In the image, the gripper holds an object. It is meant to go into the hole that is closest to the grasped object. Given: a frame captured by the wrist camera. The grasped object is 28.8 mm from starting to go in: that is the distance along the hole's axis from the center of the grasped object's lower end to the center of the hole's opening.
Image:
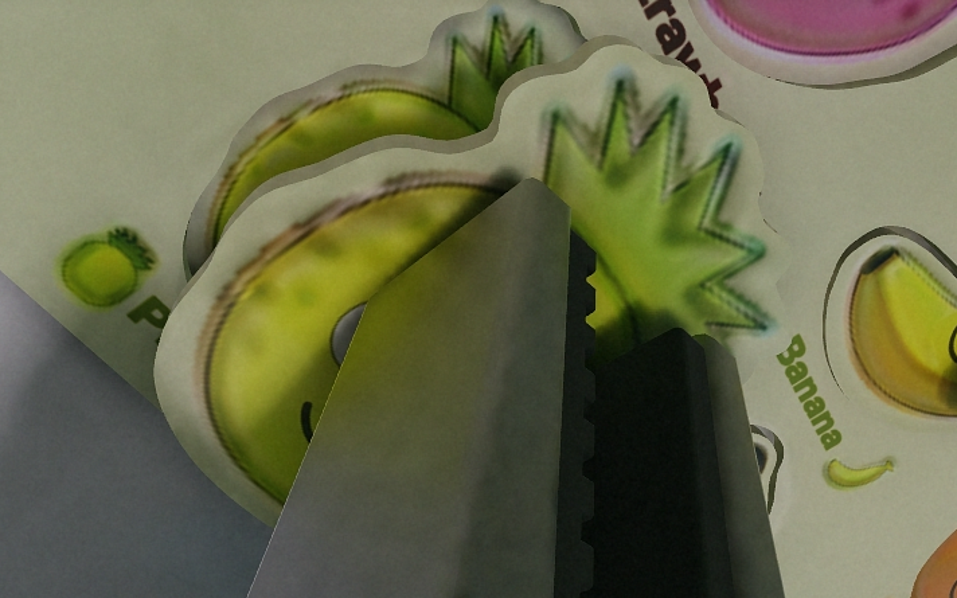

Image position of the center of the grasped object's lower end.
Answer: (476, 337)
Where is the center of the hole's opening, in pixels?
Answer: (432, 237)
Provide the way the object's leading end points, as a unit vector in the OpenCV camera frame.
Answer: [-0.10, -0.55, 0.83]
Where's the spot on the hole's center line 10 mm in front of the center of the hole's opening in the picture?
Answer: (443, 267)
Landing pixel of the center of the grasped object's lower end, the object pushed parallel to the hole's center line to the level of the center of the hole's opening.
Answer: (435, 232)
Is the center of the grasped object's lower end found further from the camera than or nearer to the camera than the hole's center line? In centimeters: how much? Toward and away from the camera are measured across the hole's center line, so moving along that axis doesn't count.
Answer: 0.1 cm nearer
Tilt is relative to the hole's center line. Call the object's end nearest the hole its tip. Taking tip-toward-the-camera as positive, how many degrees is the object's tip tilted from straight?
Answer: 3 degrees
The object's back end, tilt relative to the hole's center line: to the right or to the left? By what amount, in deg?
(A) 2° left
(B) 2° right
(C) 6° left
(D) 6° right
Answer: C
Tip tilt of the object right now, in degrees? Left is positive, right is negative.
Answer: -6°
